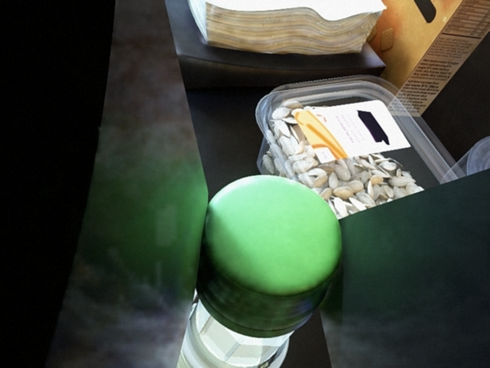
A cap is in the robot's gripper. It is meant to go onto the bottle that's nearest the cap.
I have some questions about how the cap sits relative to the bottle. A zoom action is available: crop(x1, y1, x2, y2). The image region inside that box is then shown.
crop(120, 118, 370, 368)
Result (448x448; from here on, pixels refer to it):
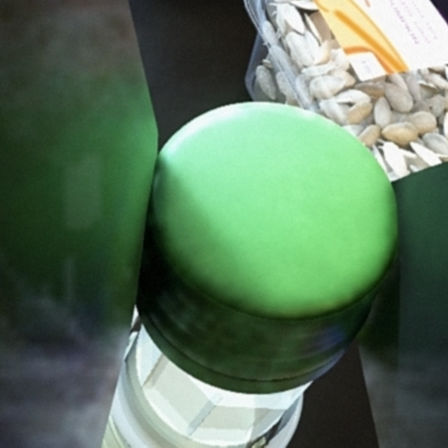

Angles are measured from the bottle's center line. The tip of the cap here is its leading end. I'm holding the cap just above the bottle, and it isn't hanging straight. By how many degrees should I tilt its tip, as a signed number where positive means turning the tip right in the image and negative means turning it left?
-7.2°

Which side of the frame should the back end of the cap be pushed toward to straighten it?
Right

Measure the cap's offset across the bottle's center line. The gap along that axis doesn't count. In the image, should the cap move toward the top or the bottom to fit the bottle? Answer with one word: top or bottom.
bottom

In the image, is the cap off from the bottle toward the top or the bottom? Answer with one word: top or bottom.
top

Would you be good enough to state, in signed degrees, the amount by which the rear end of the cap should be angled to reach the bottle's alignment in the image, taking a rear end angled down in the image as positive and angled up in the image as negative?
+2.1°

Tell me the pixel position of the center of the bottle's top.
[247, 320]

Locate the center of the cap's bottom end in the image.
[248, 280]

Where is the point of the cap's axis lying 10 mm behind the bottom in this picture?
[264, 234]

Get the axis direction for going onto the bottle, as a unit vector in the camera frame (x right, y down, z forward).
[-0.27, 0.57, 0.78]

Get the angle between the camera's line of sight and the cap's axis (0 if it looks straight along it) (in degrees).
29.1°

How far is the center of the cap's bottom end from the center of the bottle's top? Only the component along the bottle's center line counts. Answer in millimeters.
4 mm

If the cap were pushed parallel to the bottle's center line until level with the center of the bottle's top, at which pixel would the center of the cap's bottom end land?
[237, 296]

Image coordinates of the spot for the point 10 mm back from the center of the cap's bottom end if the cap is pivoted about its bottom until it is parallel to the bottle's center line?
[276, 238]

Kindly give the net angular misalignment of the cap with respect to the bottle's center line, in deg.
7.5°
